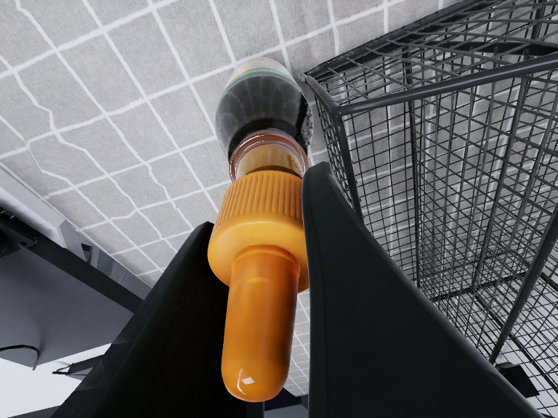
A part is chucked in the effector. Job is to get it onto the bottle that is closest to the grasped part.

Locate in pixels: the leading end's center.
(271, 214)

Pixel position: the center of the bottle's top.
(271, 198)

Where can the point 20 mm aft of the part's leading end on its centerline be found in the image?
(266, 266)

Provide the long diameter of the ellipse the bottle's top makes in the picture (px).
75

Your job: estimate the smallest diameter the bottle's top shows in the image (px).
61

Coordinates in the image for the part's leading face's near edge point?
(267, 169)

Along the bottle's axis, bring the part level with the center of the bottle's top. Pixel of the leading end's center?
(270, 199)

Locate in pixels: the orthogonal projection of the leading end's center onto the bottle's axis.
(273, 213)

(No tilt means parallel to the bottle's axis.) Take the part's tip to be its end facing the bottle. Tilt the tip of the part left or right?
Left

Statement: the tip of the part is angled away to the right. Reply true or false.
true

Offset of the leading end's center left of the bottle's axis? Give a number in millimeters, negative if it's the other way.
0.4

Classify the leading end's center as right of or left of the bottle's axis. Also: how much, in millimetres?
0.4 mm left

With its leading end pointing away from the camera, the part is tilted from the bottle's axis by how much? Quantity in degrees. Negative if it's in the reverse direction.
1
